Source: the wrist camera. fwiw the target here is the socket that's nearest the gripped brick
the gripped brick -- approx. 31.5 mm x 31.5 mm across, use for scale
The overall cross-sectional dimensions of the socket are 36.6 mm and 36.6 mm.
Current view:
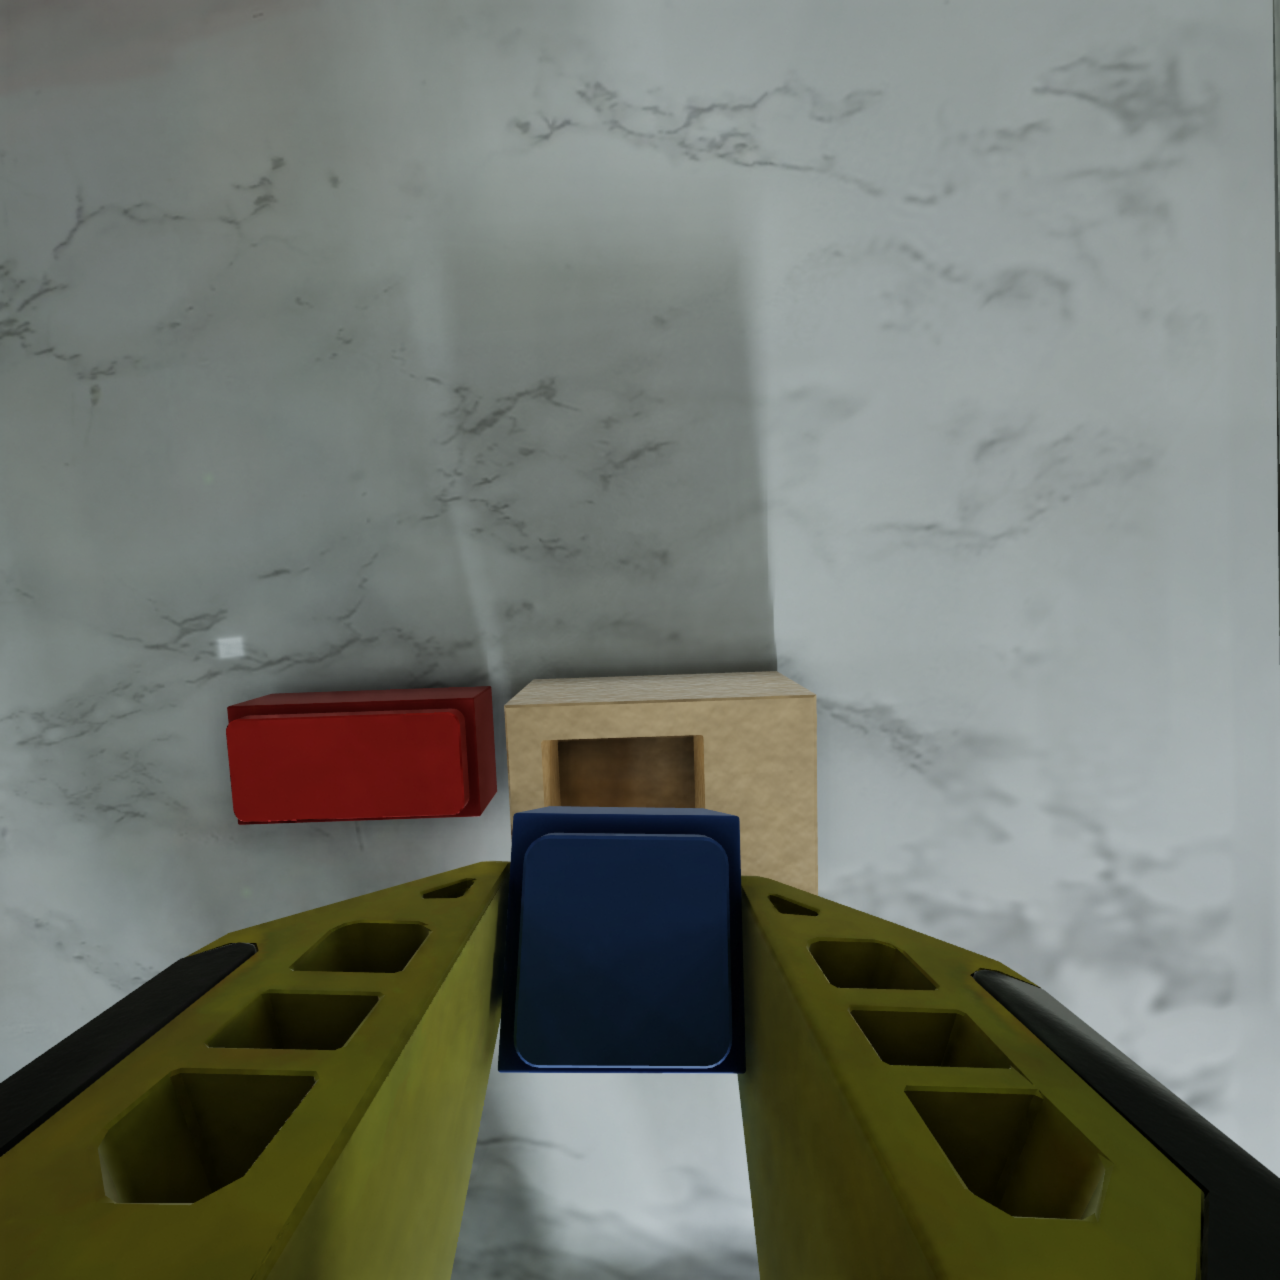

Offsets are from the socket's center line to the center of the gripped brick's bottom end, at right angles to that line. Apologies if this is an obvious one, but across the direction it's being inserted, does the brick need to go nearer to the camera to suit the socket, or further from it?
nearer
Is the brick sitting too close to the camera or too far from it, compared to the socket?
Too far
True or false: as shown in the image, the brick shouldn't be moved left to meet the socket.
False
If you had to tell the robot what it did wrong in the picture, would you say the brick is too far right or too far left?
I'd say it's too far right.
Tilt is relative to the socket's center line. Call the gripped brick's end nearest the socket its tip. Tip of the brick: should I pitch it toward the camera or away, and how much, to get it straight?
Toward, 19°
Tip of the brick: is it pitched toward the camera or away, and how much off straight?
Away, 19°
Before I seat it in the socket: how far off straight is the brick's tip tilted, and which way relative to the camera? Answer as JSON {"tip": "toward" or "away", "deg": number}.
{"tip": "away", "deg": 19}
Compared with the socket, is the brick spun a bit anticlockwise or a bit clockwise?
clockwise
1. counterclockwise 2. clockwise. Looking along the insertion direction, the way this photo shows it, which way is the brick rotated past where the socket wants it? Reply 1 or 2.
2
